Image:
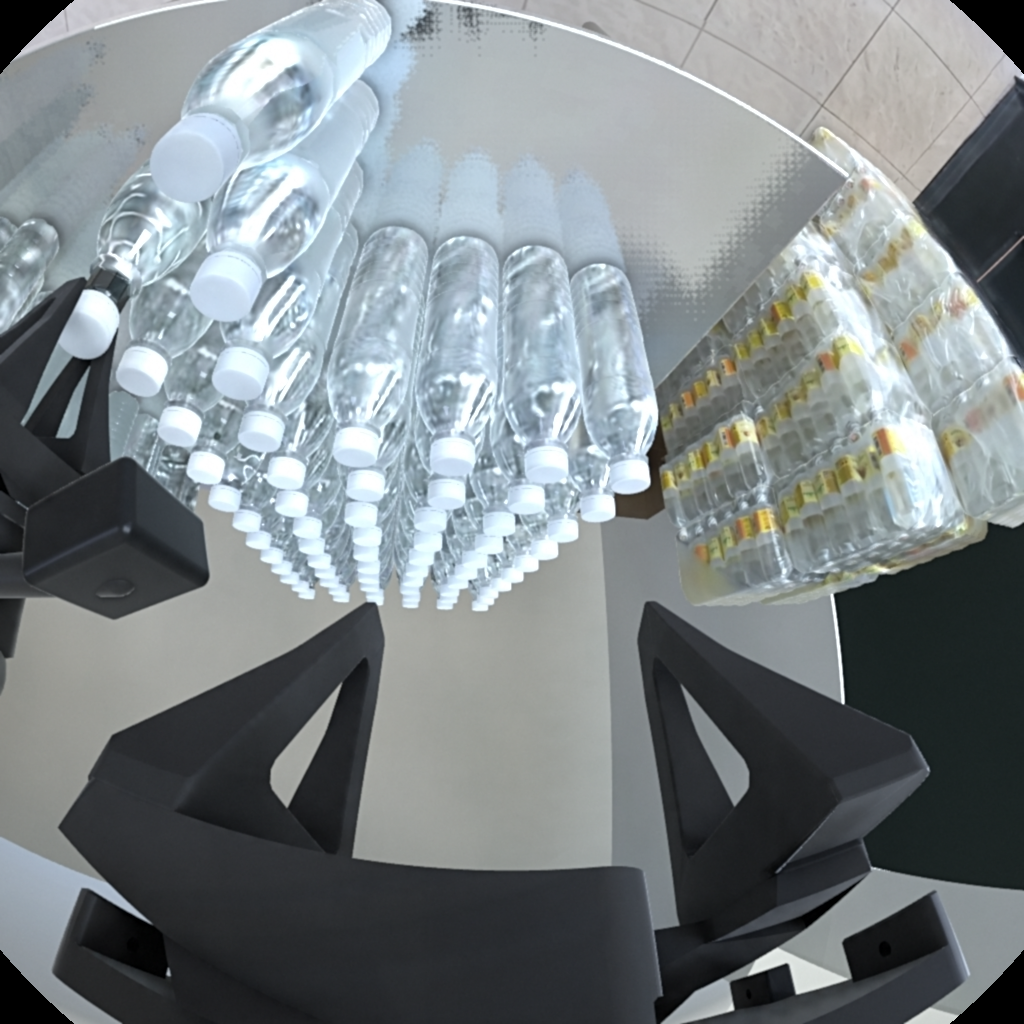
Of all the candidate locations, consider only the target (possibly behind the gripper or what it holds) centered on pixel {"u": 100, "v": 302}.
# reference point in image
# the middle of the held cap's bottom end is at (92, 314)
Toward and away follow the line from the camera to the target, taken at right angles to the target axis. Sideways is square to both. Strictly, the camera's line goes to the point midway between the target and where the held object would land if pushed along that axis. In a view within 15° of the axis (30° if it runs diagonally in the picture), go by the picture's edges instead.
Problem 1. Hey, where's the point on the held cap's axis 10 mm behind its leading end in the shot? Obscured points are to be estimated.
(84, 329)
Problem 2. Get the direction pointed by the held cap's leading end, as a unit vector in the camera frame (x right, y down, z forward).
[-0.21, -0.89, 0.41]
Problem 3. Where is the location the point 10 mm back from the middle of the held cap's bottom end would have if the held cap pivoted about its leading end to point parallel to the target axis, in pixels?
(82, 332)
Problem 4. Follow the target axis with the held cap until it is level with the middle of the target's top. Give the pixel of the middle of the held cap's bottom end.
(98, 303)
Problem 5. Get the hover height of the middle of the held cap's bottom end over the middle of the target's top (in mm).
6.6 mm
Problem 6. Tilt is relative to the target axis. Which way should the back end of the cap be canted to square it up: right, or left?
It should be canted left.
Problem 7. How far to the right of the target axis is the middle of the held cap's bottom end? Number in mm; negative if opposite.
-0.4
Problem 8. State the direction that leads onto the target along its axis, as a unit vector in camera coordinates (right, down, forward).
[-0.01, -0.93, 0.36]
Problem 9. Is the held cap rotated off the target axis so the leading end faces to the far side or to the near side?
far side
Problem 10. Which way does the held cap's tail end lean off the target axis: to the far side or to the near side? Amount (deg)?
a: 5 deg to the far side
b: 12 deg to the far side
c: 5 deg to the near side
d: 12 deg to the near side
d
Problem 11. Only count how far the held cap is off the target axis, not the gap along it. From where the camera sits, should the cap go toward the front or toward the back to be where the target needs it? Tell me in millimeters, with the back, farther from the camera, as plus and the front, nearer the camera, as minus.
-1.6 mm
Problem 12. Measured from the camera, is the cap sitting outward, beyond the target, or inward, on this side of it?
Outward
